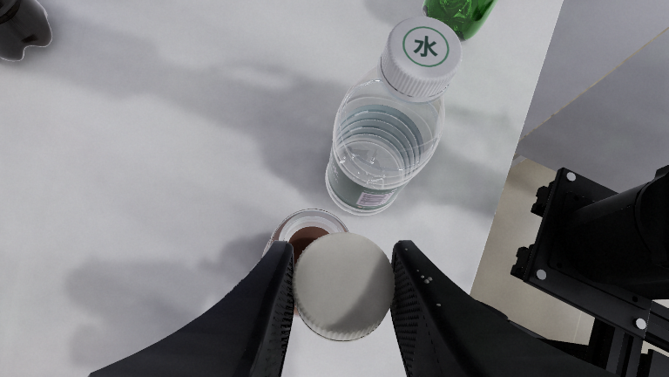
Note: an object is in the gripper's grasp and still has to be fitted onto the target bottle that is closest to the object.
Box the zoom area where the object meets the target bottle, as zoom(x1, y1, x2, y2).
zoom(190, 127, 440, 377)
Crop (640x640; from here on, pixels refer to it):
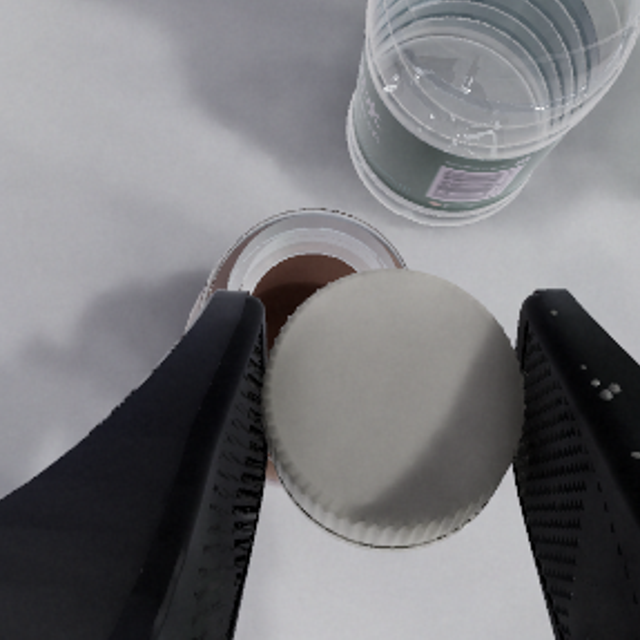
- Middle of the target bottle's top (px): (315, 300)
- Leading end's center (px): (389, 422)
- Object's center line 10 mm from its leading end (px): (392, 401)
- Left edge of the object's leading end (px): (268, 424)
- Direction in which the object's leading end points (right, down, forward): [-0.01, 0.50, 0.87]
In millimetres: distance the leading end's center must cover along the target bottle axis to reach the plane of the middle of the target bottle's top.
Can't tell exactly when looking along the axis: about 0 to 13 mm. A look from the side would help.
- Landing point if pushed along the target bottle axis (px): (384, 424)
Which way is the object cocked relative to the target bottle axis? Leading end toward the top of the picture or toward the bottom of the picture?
Down
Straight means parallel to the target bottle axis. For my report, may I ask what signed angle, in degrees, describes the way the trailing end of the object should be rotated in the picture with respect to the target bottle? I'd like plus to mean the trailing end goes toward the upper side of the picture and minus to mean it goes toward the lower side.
-13°
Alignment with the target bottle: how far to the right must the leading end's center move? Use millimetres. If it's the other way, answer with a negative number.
-9.8
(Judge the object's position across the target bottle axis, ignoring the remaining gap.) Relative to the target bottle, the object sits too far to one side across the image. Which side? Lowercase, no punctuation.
right
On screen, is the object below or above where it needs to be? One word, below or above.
below
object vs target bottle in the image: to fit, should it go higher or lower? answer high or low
high
